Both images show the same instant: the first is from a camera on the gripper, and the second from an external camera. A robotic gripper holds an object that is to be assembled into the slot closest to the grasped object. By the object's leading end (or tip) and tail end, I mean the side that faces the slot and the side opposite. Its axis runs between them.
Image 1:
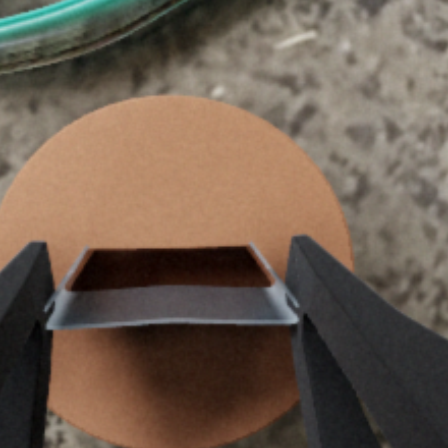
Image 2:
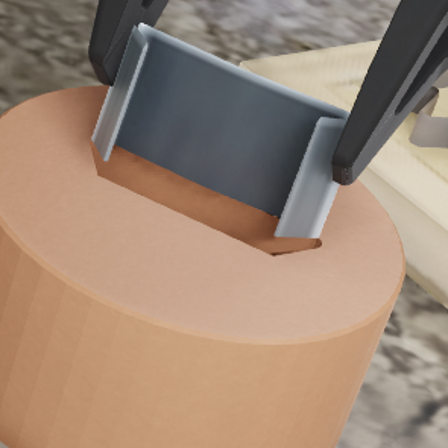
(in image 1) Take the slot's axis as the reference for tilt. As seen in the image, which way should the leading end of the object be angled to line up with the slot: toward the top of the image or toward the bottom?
bottom
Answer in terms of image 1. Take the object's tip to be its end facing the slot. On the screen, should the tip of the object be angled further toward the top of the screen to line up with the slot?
No
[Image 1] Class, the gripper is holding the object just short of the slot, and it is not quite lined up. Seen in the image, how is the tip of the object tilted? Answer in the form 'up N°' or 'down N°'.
up 12°
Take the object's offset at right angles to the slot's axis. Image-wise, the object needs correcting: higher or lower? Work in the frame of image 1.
Lower
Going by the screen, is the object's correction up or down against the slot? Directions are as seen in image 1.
The correction is down on the screen.
